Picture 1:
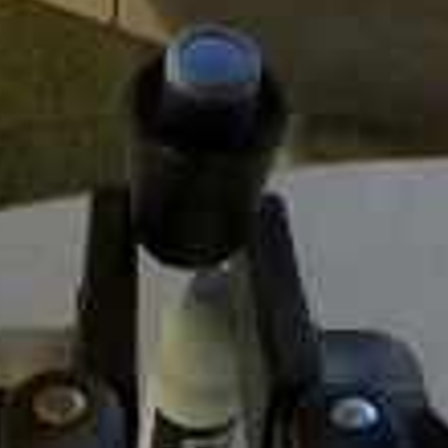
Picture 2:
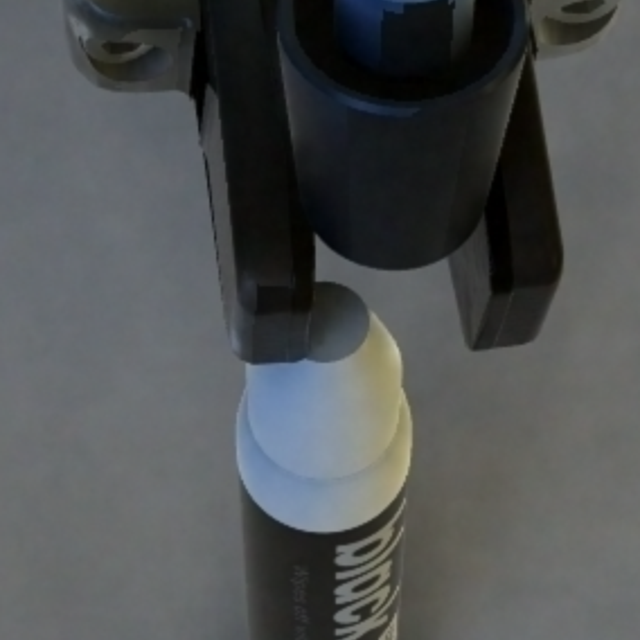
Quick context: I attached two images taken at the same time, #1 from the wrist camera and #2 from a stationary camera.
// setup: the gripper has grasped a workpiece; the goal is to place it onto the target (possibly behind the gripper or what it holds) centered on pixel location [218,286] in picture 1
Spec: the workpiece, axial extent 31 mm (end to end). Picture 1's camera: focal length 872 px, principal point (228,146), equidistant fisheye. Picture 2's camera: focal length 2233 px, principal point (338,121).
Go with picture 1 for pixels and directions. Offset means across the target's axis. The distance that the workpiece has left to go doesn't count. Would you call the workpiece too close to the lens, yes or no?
Yes
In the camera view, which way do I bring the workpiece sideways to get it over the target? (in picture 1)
To the right
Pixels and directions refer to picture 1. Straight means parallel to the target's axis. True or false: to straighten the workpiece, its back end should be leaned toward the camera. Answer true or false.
false
